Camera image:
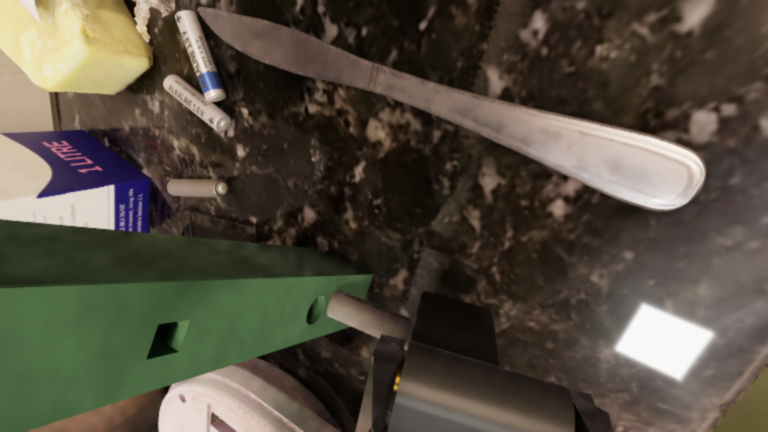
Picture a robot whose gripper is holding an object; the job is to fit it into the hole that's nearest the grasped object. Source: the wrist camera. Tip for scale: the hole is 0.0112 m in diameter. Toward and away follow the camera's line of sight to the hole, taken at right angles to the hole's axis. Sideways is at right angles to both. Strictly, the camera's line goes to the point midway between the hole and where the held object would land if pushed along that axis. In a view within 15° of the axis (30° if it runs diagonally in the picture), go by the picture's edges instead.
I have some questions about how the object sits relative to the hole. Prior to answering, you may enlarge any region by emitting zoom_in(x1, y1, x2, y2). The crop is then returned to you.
zoom_in(230, 230, 400, 400)
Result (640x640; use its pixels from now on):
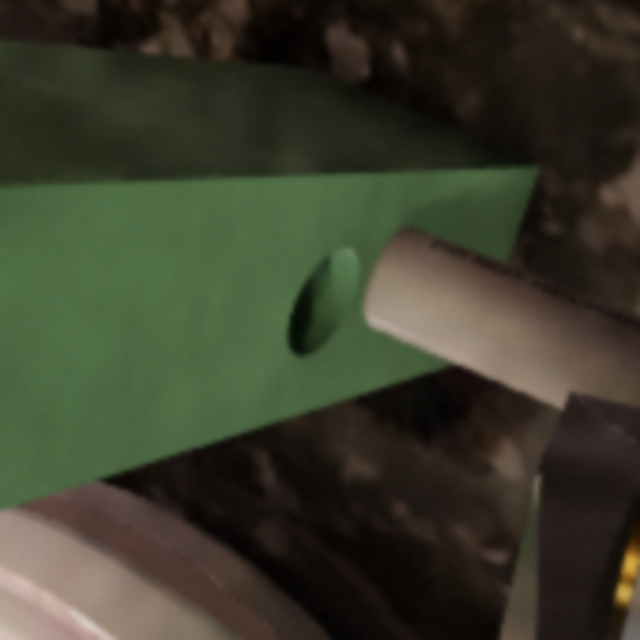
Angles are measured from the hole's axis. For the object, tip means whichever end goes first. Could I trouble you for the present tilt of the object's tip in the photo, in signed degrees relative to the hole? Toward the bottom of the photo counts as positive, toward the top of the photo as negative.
+3.0°
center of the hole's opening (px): [324, 302]
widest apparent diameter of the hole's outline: 118 px
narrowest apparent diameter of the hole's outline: 51 px
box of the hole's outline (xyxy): [287, 248, 359, 356]
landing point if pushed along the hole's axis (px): [346, 254]
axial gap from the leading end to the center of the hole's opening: 5.0 mm
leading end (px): [387, 274]
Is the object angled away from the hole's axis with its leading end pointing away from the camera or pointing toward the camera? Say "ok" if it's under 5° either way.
ok
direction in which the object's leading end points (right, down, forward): [-0.90, -0.27, 0.35]
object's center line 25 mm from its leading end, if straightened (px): [610, 381]
